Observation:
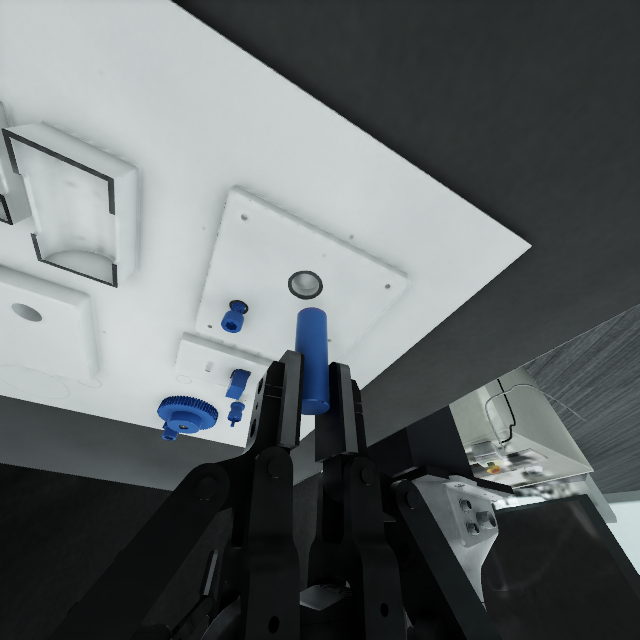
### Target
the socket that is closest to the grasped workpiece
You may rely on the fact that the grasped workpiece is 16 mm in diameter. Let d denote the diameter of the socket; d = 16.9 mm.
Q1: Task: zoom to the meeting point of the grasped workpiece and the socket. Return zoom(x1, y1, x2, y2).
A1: zoom(220, 220, 410, 410)
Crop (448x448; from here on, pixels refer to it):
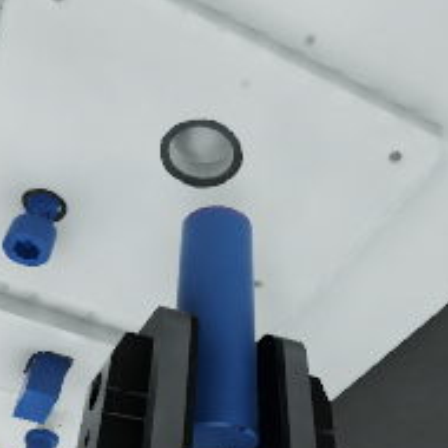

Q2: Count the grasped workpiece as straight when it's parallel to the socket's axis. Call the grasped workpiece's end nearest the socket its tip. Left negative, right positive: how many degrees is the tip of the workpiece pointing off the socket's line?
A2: -3°

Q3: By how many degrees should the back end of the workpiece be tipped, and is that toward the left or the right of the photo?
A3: 3°, toward the left.

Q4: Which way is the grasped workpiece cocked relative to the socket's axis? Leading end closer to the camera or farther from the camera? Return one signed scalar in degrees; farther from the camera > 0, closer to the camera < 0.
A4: -5

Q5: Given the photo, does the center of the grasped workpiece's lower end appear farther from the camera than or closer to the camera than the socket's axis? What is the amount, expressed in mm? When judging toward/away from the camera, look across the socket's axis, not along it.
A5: 2.0 mm closer

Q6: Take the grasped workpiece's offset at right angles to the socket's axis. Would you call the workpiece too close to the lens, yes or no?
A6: Yes

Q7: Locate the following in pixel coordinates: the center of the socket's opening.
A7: [201, 154]

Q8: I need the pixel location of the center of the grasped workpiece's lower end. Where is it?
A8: [217, 228]

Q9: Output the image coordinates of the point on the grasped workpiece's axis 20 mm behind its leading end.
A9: [215, 301]

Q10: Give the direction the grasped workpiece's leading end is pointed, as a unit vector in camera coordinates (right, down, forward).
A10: [0.00, -0.76, 0.65]

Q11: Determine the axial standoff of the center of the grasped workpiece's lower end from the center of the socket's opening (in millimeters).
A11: 29.9

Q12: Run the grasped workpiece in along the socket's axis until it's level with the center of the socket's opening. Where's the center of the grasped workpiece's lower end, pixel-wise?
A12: [223, 150]
